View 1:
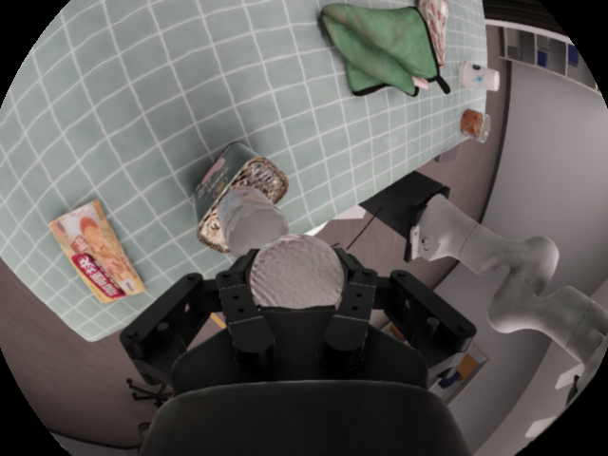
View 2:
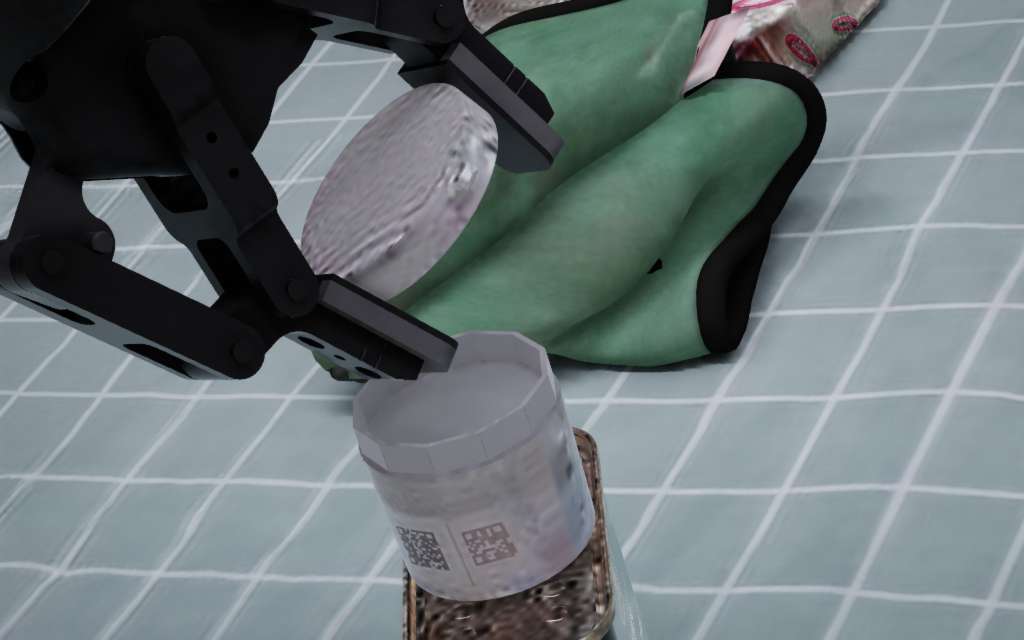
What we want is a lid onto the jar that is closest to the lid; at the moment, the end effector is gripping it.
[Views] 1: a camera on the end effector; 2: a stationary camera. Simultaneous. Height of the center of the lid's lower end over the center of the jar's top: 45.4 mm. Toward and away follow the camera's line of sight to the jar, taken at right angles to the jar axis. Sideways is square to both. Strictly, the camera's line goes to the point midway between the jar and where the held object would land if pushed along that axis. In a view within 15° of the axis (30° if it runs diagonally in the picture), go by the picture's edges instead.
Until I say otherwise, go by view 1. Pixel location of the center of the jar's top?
(259, 238)

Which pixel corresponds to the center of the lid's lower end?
(296, 275)

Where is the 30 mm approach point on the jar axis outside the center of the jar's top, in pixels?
(275, 263)

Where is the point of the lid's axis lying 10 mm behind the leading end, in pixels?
(296, 284)

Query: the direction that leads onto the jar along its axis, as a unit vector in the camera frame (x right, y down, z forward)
[-0.48, -0.51, 0.71]

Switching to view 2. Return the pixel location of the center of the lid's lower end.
(414, 206)

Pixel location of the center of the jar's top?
(449, 387)

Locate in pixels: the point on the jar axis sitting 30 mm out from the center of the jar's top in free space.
(412, 280)

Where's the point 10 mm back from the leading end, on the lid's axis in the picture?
(382, 182)

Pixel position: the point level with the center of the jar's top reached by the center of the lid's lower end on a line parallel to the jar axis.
(469, 370)

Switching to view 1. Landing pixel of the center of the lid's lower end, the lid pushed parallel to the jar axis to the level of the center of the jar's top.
(268, 235)

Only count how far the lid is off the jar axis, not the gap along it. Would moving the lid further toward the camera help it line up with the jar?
Yes

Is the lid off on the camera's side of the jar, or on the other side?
the other side

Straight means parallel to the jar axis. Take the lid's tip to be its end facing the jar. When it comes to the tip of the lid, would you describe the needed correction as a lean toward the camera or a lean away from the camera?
Toward

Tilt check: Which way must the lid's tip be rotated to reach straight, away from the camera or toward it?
The tip must be rotated 25.6° toward the camera.

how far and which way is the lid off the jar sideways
6.8 mm right

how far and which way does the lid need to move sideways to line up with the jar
6.8 mm left

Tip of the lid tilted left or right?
Right

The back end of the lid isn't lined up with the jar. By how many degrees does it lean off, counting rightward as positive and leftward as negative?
-17.7°
